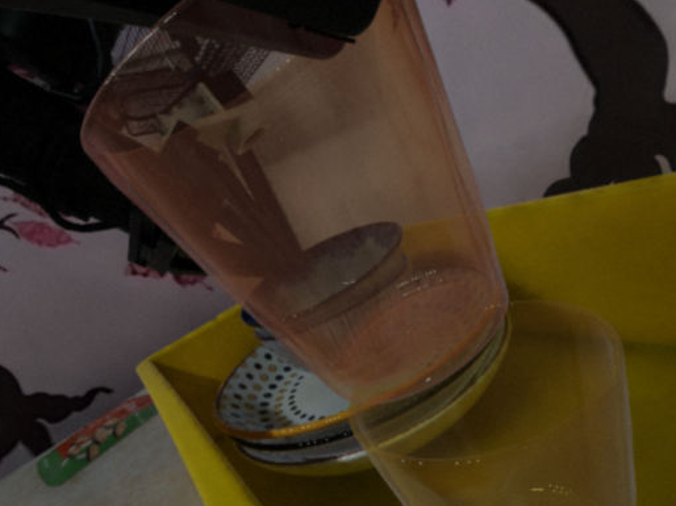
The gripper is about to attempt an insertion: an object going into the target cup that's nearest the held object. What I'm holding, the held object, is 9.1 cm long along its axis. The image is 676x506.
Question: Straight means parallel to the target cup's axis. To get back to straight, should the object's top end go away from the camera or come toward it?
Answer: Away
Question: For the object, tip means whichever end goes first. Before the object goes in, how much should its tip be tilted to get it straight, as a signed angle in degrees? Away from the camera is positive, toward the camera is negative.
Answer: -4°
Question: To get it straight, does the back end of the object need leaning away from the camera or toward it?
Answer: Away from the camera
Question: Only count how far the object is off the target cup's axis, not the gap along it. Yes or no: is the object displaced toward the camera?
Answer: No
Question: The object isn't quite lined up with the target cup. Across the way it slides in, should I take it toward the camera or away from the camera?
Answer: toward
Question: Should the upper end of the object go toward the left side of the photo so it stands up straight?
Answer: No
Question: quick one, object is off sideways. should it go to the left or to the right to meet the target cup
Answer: to the right
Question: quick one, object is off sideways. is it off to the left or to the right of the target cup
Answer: to the left
